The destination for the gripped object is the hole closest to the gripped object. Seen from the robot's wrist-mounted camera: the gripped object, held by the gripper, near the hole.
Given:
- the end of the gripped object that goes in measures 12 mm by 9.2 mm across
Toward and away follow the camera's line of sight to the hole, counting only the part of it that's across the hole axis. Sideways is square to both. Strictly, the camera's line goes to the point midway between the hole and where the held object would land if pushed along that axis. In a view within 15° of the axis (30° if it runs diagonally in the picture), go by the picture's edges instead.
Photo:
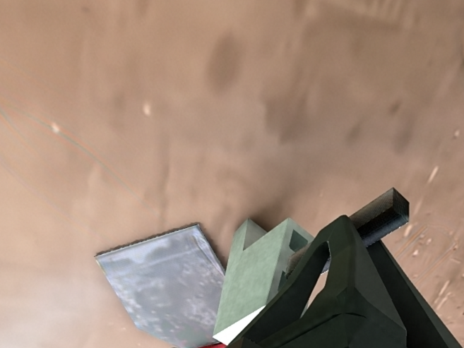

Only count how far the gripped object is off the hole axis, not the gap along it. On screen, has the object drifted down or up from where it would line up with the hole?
Up

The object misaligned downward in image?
No

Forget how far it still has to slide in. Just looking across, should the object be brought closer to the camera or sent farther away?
farther away

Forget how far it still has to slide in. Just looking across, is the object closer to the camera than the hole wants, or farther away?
closer
